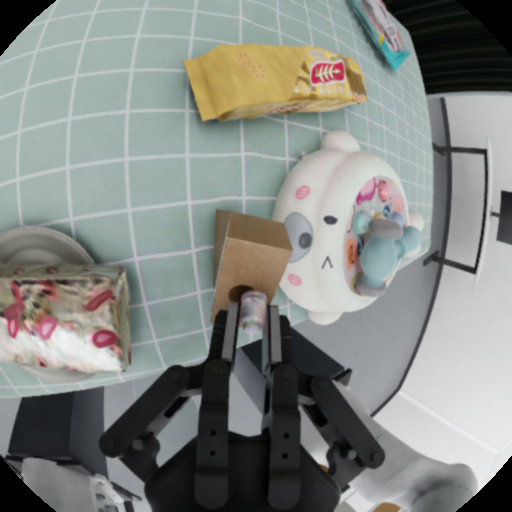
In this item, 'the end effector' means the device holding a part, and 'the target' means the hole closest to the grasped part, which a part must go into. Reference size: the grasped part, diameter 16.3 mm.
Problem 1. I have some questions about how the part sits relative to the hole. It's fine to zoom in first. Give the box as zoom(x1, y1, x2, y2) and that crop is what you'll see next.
zoom(210, 240, 310, 340)
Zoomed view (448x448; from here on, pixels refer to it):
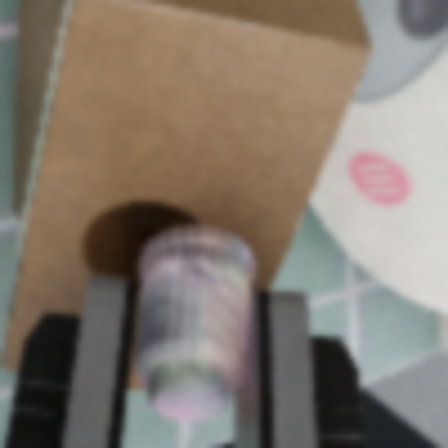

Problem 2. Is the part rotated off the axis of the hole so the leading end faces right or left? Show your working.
Leading end at [196, 260]
20 mm back along its center line: [189, 376]
If it were straight, that would be at [201, 368]
The difference has a component of 11.2 px left
At about 7.75 px/mm, that's 11.2 / 7.75 = 1.4 mm
Its rear end leans asin(1.4 / 20) = 4° that way, so its leading end points right
Answer: right

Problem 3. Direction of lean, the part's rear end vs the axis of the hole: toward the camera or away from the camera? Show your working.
If it were straight, the part would be seen about 45° from end-on
It's seen about 49° from end-on
Its rear end leans 49 - 45 = 4° away from the camera, so its leading end points toward the camera
Answer: away
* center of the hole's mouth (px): [146, 249]
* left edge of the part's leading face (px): [139, 257]
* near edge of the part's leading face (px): [197, 221]
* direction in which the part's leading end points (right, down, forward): [0.04, -0.62, 0.78]
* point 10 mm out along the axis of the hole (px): [145, 299]
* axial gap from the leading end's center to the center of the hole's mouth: 3.1 mm
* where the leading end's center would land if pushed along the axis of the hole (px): [196, 245]
